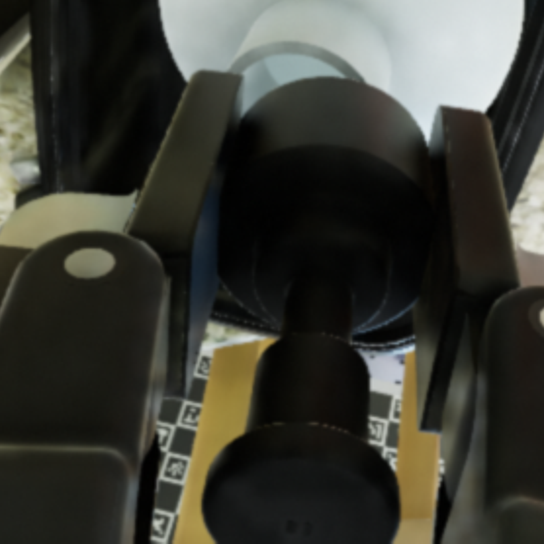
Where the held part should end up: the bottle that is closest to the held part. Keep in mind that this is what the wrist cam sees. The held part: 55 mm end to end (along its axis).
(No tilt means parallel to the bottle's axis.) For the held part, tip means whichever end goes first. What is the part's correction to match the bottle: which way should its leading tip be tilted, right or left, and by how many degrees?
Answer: Right, 6 degrees
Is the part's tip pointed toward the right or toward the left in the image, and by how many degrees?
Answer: Toward the left, 6°
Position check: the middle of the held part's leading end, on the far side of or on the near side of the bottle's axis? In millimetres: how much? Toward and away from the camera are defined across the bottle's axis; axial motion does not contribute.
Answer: 0.0 mm
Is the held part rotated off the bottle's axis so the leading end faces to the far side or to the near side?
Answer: Far side
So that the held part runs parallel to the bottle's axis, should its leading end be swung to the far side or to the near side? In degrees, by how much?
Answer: 8° to the near side
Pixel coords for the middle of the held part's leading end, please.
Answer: (329, 165)
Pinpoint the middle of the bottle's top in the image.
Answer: (296, 114)
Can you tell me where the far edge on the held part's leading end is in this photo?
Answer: (302, 243)
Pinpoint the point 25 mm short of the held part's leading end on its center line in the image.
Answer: (319, 280)
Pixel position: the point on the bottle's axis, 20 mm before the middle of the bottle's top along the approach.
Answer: (262, 199)
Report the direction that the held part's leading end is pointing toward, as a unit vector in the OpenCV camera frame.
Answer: [0.03, -0.46, 0.89]
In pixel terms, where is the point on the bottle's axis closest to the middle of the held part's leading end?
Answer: (283, 149)
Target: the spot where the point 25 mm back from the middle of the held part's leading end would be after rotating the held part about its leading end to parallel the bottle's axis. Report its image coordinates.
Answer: (289, 295)
